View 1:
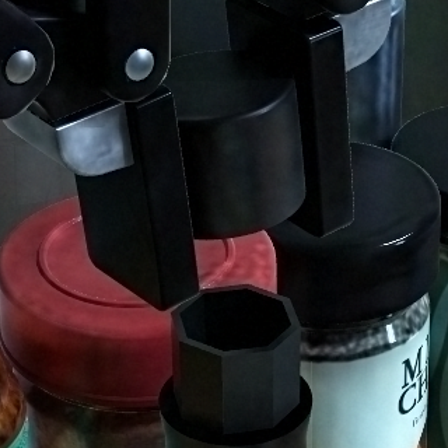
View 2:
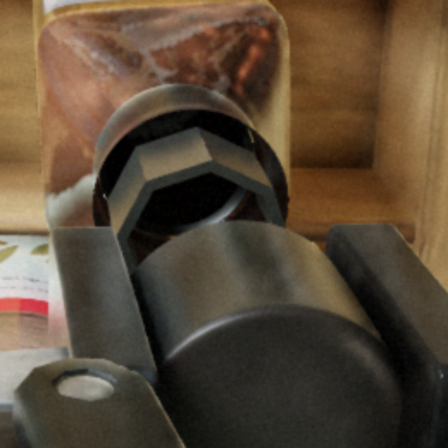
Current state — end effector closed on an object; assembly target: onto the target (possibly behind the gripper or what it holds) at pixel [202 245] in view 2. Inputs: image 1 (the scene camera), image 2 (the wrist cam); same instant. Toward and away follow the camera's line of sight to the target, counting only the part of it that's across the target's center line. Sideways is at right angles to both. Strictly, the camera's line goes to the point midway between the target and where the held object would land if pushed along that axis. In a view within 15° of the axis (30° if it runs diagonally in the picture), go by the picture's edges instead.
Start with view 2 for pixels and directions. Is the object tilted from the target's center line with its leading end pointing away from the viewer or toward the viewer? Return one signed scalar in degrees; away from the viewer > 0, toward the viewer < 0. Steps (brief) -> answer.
Leading end at [230, 328]
20 mm back along its center line: [271, 431]
If it were straight, that would be at [258, 409]
The difference has a component of 25.2 px away from the viewer
At about 9.47 px/mm, that's 25.2 / 9.47 = 2.7 mm
Its back end leans asin(2.7 / 20) = 8° that way, so its leading end points toward the viewer
Answer: -8
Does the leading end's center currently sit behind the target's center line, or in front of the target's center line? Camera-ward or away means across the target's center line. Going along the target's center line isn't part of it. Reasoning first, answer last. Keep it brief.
View 2: leading end at [230, 328], target at [202, 245]
View 1: leading end at [224, 199], target at [235, 318]
Let g be the gap along the axis, d the offset away from view 2's camera, and s the offset to the right in view 2
s ≈ -0.2 mm
In view 2 it looks 9.5 mm out along the axis: 0.35 g + 0.94 d = 9.5
In view 1 it looks 19.0 mm out along the axis: 0.83 g + 0.31 d - 0.47 s = 19.0
Solving: g = 22.1 mm, d = 1.9 mm
Answer: Behind
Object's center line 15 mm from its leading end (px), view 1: [211, 114]
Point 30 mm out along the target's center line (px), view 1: [233, 160]
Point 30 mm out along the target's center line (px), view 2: [236, 341]
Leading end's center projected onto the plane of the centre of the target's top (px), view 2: [205, 259]
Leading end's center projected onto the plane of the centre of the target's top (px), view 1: [226, 314]
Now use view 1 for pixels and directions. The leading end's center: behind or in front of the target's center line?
Behind
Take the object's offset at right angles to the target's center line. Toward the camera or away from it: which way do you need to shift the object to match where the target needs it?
Toward
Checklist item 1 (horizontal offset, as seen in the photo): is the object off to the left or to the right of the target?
Left
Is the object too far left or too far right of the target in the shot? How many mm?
Left, 1.4 mm
